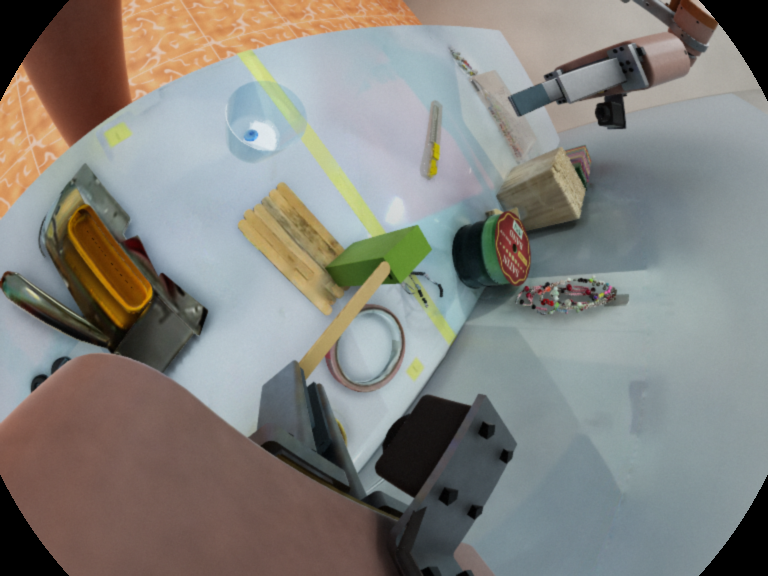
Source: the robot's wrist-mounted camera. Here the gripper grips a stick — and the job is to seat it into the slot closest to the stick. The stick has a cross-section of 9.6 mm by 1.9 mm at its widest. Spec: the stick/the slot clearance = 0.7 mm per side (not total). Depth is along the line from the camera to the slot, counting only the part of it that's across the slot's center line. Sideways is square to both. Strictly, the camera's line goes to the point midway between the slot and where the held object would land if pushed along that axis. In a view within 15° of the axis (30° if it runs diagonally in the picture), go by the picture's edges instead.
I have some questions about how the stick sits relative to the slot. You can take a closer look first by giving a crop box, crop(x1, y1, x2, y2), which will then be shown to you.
crop(340, 230, 440, 330)
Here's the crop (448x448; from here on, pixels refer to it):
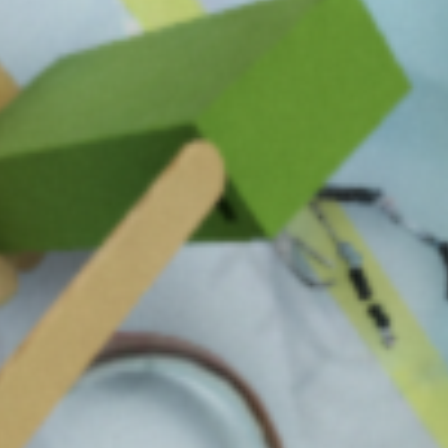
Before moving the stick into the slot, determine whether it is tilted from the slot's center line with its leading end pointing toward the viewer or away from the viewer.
Away
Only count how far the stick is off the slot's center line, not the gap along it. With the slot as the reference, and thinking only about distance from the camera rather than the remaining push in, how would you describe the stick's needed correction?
Further from the camera
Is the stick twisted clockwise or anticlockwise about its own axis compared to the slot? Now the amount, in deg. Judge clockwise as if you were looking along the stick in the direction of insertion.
Unclear from this view: somewhere between 38° clockwise and 7° clockwise. A closer look or another angle would help.
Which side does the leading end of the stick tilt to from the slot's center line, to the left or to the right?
Left
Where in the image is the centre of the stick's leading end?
(216, 155)
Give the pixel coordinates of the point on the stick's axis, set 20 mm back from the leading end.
(140, 248)
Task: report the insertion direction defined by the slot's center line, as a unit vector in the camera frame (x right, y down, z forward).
[0.61, -0.64, 0.47]
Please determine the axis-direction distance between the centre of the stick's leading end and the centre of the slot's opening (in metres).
0.001
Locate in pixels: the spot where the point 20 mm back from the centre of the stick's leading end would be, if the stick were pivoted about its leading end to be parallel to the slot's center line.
(126, 244)
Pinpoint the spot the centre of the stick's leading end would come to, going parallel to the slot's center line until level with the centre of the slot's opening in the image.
(218, 152)
